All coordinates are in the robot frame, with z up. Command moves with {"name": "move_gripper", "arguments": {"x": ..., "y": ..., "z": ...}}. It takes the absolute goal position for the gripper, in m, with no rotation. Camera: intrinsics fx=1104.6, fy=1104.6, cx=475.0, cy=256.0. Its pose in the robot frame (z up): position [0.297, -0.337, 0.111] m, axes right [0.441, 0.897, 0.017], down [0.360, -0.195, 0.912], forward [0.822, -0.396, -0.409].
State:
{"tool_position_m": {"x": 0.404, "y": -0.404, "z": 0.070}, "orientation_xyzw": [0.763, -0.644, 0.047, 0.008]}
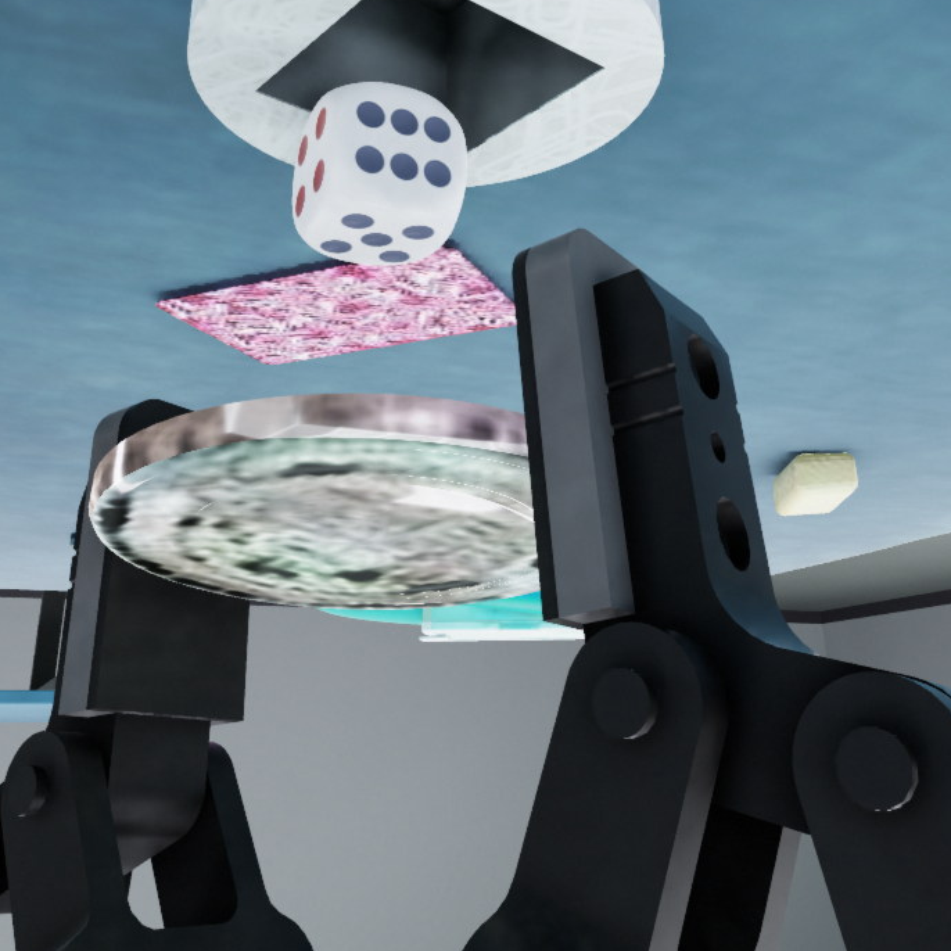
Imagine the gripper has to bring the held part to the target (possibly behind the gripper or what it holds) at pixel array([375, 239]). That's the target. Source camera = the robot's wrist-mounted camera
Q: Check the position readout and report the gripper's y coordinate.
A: -0.404 m
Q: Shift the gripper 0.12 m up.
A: {"name": "move_gripper", "arguments": {"x": 0.404, "y": -0.404, "z": 0.190}}
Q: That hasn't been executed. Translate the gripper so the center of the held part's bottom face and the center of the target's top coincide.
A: {"name": "move_gripper", "arguments": {"x": 0.401, "y": -0.402, "z": 0.039}}
